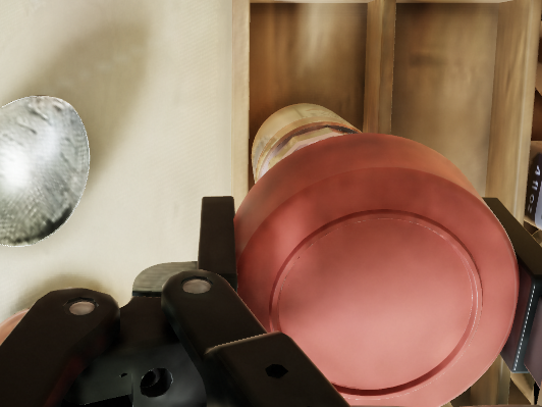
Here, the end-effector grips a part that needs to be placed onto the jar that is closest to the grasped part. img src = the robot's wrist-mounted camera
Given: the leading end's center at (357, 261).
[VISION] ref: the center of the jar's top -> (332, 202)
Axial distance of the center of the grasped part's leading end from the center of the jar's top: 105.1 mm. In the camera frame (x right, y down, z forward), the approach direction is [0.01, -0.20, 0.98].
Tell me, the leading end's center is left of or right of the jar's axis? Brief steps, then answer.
Leading end at (357, 261), jar at (332, 202)
Gap along the axis ≈ 105.1 mm
Pushed straight on, it lands at (306, 177)
Its miss has a component of 26.6 px left
Scale that way ≈ 2.83 px/mm
Offset = 26.6 / 2.83 = 9.4 mm
So: left

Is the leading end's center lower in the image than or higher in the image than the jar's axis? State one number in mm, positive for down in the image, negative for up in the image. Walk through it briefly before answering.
Leading end at (357, 261), jar at (332, 202)
Gap along the axis ≈ 105.1 mm
Pushed straight on, it lands at (306, 177)
Its miss has a component of 24.5 px up in the image
Scale that way ≈ 2.78 px/mm
Offset = 24.5 / 2.78 = 8.8 mm
So: -8.8

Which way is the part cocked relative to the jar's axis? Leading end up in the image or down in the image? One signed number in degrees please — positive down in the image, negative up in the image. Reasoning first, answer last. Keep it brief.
Leading end at (357, 261)
20 mm back along its center line: (376, 308)
If it were straight, that would be at (375, 291)
The difference has a component of 17.7 px down in the image
At about 5.14 px/mm, that's 17.7 / 5.14 = 3.4 mm
Its tail end leans asin(3.4 / 20) = 10° that way, so its leading end points up in the image
So: -10

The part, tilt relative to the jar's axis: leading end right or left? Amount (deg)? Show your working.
Leading end at (357, 261)
20 mm back along its center line: (376, 308)
If it were straight, that would be at (375, 291)
The difference has a component of 1.8 px right
At about 5.39 px/mm, that's 1.8 / 5.39 = 0.3 mm
Its tail end leans asin(0.3 / 20) = 1° that way, so its leading end points left
So: left, 1 degree
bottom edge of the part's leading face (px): (348, 373)
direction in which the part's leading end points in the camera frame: [-0.01, -0.36, 0.93]
